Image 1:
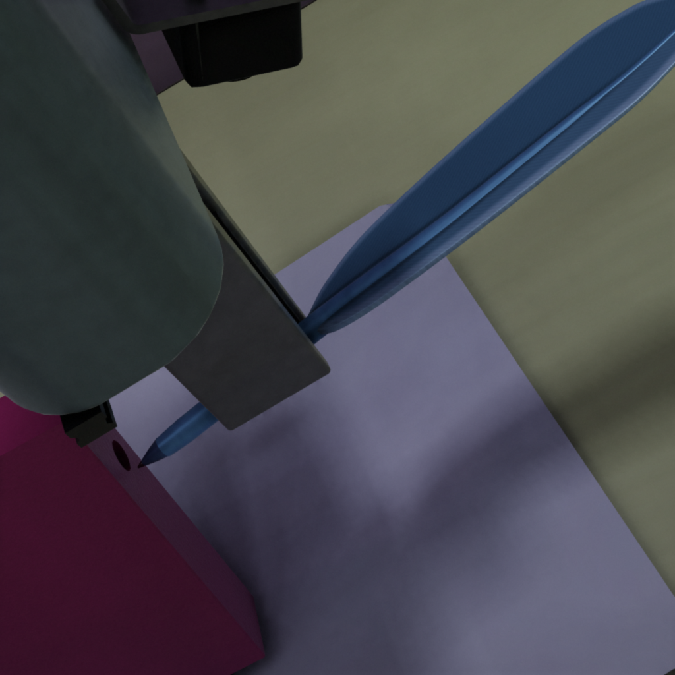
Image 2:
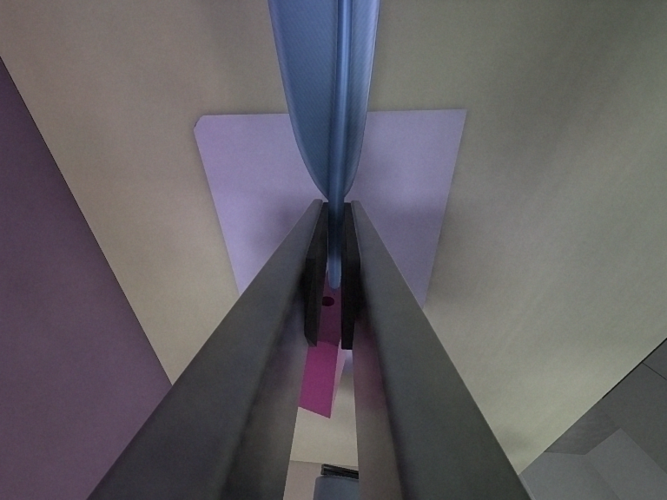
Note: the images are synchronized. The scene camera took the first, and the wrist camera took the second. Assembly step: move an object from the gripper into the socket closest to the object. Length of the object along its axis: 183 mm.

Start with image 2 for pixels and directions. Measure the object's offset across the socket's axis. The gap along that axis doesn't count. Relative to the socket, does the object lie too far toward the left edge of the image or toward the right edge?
It lies too far toward the right edge.
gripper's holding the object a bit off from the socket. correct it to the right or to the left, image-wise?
to the left
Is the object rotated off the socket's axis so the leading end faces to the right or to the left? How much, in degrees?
Right, 4 degrees
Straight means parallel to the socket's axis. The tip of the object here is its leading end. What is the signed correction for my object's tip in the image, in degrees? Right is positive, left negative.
-4°
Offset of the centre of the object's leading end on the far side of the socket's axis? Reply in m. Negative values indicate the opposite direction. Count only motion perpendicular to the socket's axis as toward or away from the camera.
0.0028
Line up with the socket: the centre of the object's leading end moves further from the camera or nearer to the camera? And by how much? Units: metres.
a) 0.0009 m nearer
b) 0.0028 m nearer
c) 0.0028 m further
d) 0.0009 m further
b
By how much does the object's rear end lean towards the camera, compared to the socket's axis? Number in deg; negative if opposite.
12
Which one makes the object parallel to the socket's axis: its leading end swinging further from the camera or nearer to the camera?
Nearer
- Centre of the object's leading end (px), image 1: (138, 467)
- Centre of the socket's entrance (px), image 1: (121, 455)
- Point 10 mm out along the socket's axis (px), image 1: (154, 437)
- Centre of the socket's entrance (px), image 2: (327, 301)
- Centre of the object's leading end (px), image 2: (334, 295)
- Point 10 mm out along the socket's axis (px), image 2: (327, 287)
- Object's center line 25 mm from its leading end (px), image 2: (334, 263)
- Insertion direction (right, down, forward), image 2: [-0.07, 0.89, 0.44]
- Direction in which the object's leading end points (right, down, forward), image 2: [0.00, 0.79, 0.61]
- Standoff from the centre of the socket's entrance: 0.0026 m
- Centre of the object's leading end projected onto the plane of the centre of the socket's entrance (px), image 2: (333, 298)
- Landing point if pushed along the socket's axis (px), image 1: (129, 472)
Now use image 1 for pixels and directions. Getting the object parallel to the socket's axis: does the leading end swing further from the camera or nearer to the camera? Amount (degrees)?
Nearer, 7 degrees
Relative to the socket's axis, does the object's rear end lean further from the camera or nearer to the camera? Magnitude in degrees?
Nearer, 7 degrees
